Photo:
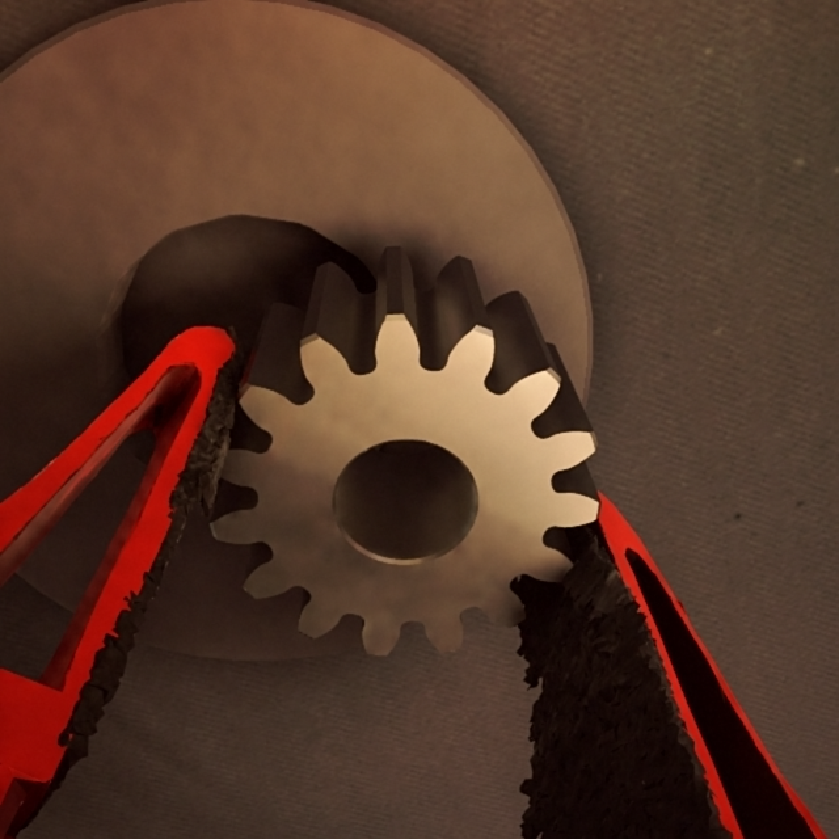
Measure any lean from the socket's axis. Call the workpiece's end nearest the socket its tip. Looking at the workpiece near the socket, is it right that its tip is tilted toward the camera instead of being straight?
Yes

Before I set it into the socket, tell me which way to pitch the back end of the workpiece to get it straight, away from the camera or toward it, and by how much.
Toward the camera by 6.0°

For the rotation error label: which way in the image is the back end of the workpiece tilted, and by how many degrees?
Left, 2.0°

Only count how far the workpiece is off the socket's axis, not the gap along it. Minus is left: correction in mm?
-20.3 mm

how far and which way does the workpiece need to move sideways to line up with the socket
20.3 mm left
